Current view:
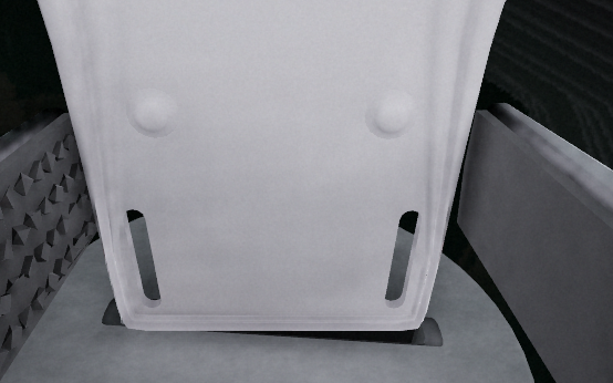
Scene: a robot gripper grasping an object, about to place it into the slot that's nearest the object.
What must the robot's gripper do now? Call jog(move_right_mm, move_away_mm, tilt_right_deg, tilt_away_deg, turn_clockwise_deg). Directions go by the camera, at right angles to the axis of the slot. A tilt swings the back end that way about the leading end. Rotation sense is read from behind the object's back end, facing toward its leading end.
jog(0.2, 2.9, 3, -1, 1)

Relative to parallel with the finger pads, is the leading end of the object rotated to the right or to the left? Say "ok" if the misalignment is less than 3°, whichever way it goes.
ok

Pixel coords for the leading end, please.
(273, 322)

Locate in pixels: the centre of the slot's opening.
(274, 320)

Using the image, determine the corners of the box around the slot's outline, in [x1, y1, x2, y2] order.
[117, 298, 427, 344]

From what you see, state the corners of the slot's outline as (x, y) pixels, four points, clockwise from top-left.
(128, 298), (419, 318), (427, 344), (117, 324)

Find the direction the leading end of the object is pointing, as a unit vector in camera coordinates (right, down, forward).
[-0.01, 0.89, 0.46]

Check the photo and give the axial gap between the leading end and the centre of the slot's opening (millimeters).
3 mm

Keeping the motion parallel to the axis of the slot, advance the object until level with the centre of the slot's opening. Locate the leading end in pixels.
(272, 330)

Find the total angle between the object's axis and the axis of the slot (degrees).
4°
